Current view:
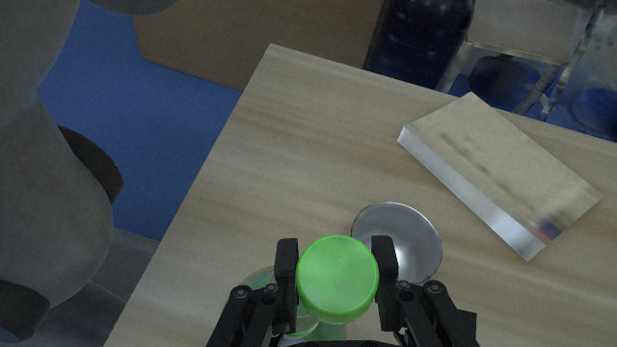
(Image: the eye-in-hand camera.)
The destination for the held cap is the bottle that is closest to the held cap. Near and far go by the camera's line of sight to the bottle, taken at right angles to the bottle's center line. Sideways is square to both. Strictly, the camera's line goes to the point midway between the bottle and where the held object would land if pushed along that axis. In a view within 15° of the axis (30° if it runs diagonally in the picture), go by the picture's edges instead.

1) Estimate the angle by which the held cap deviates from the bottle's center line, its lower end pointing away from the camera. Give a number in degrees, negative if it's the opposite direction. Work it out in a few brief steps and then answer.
Lower end at (336, 284)
10 mm back along its center line: (336, 277)
If it were straight, that would be at (341, 273)
The difference has a component of 5.3 px closer to the camera
At about 2.49 px/mm, that's 5.3 / 2.49 = 2.1 mm
Its upper end leans asin(2.1 / 10) = 12° that way, so its lower end points farther from the camera
So: 12
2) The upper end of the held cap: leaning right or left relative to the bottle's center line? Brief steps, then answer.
Lower end at (336, 284)
10 mm back along its center line: (336, 277)
If it were straight, that would be at (341, 273)
The difference has a component of 3.5 px left
At about 2.76 px/mm, that's 3.5 / 2.76 = 1.3 mm
Its upper end leans asin(1.3 / 10) = 7° that way, so its lower end points right
So: Left
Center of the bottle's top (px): (298, 288)
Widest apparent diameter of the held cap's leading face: 79 px
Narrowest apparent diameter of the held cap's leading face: 77 px
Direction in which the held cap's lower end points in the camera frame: [0.06, 0.47, 0.88]
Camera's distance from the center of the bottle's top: 18.0 cm
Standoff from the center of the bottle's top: 6.7 mm
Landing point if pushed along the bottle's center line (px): (333, 291)
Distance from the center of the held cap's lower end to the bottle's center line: 13.9 mm
